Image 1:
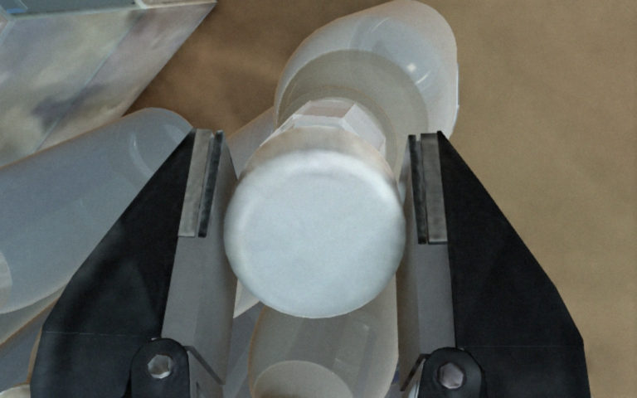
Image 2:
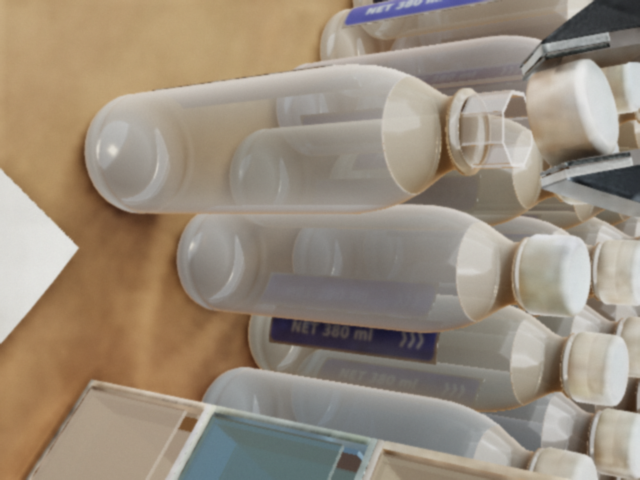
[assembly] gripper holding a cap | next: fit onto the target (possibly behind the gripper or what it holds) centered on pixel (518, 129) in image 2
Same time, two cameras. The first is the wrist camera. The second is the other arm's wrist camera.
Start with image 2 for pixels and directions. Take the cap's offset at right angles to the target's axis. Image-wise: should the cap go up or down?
Down
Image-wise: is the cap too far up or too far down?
Too far up
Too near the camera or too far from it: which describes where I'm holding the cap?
Too far from it.
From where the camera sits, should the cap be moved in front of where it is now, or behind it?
in front
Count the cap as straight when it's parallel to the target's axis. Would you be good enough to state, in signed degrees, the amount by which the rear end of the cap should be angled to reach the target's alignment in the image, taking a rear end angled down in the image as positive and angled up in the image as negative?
+11°
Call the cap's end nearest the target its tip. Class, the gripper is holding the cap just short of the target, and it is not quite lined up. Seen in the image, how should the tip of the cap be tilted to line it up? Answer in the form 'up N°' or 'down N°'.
up 11°
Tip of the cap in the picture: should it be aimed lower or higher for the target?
higher
